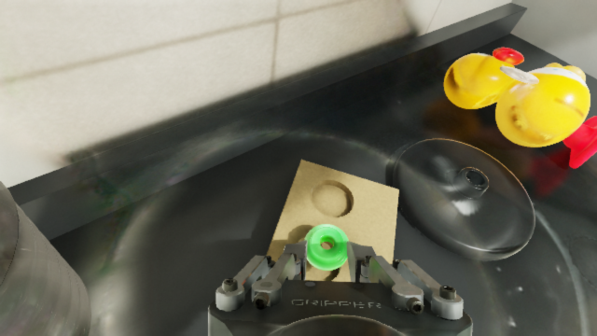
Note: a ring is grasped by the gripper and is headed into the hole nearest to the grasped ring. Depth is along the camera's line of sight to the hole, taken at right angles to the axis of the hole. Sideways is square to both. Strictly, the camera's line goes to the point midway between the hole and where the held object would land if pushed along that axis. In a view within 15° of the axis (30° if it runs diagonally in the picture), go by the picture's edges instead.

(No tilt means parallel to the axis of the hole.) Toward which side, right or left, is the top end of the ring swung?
left
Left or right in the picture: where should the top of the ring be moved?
Right
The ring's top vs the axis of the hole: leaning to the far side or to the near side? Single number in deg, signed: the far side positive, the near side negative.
-11
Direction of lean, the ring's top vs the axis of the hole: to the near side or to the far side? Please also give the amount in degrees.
11° to the near side
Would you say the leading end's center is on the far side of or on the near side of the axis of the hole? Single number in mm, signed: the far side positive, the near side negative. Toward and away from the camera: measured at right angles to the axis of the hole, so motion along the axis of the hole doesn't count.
4.1
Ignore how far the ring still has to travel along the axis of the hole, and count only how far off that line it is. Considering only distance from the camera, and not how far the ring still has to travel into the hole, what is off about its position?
It is too far from the camera
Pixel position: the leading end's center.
(326, 248)
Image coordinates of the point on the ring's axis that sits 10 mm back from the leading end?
(326, 243)
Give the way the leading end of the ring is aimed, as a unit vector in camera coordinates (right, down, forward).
[0.04, 0.53, 0.85]
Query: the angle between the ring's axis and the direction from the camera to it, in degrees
18
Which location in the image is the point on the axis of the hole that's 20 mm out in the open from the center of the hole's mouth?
(322, 246)
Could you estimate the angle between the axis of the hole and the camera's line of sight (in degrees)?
26
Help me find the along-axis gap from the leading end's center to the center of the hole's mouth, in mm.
13.1
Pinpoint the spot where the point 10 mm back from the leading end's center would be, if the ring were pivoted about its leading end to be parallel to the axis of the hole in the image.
(329, 241)
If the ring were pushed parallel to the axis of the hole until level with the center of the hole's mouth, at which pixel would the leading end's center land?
(322, 255)
